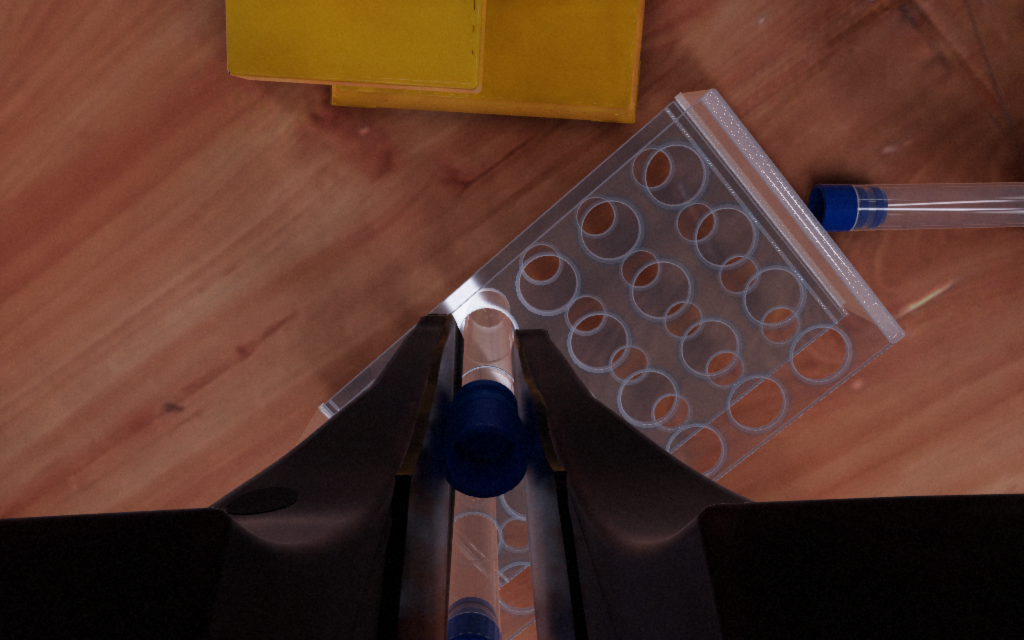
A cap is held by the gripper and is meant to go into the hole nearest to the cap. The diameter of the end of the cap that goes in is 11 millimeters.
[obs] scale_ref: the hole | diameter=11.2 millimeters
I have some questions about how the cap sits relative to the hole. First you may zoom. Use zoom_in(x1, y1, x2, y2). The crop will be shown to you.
zoom_in(350, 240, 590, 480)
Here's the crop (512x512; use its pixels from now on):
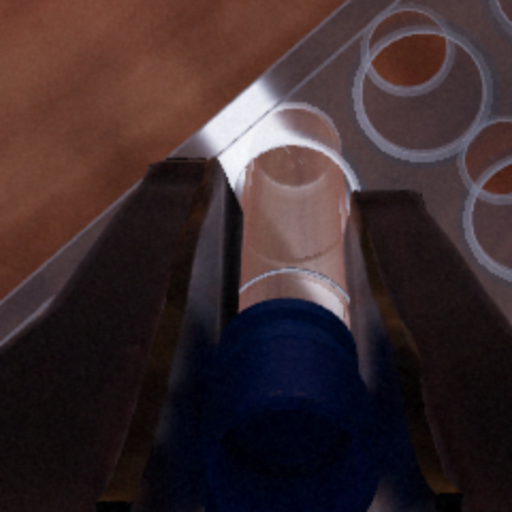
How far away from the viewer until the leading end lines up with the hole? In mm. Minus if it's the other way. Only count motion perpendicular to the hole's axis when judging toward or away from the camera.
3.1
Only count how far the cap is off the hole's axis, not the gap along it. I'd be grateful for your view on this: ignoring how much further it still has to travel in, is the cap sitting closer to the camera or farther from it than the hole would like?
closer
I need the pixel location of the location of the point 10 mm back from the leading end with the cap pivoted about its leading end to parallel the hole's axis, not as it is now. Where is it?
(284, 397)
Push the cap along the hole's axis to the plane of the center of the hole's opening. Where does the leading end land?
(288, 301)
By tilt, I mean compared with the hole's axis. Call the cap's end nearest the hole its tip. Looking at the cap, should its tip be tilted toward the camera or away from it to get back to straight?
away
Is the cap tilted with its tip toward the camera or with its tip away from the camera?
It's tilted 11.5° with its tip toward the camera.
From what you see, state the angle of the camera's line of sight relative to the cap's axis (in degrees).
31.6 deg
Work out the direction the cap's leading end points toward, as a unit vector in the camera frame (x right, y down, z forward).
[-0.03, -0.43, 0.90]
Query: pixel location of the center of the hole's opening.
(290, 336)
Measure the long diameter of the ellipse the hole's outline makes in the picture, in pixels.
134 px
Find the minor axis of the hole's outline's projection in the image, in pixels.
126 px
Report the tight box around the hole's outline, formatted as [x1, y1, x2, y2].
[224, 272, 357, 399]
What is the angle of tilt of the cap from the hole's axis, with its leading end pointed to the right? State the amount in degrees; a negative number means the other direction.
-1.3
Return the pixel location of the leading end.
(286, 349)
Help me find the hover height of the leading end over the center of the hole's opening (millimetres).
11.6 mm
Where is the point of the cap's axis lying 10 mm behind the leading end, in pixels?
(286, 421)
